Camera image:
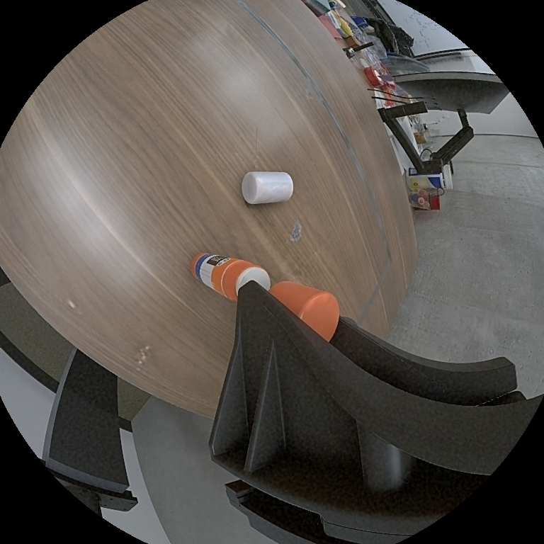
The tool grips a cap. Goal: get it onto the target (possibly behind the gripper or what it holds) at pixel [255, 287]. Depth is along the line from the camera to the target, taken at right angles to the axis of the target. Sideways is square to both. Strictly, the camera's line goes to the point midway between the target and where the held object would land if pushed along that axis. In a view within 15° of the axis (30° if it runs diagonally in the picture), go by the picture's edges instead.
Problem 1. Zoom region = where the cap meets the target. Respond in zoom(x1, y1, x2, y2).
zoom(210, 230, 340, 360)
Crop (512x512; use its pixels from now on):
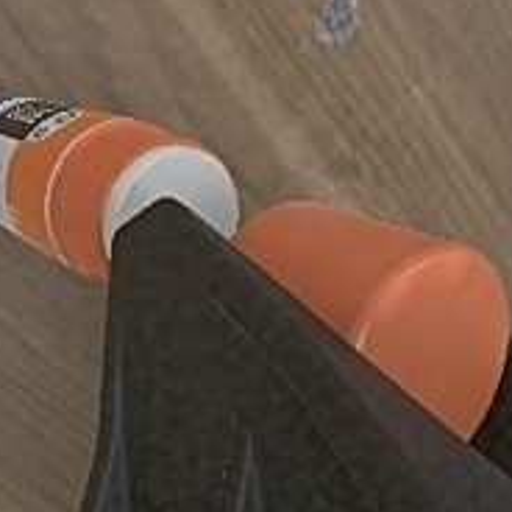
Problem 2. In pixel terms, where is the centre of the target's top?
(179, 224)
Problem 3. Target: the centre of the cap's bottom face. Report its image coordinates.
(286, 310)
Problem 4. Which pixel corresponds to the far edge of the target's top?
(235, 248)
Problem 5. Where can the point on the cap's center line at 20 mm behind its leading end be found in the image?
(406, 363)
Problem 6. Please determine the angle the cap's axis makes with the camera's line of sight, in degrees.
44°
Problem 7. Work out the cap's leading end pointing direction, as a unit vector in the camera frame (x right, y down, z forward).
[-0.59, -0.15, 0.79]
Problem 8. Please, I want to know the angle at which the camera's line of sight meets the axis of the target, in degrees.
35°
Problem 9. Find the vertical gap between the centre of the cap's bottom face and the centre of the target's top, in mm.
26.1 mm
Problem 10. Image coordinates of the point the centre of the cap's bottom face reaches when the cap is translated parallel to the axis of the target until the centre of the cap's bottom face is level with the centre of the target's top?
(173, 260)
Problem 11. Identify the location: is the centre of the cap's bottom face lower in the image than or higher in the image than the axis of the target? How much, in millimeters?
Lower, 5.2 mm
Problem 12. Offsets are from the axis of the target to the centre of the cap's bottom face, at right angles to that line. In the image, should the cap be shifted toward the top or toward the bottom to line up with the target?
Toward the top
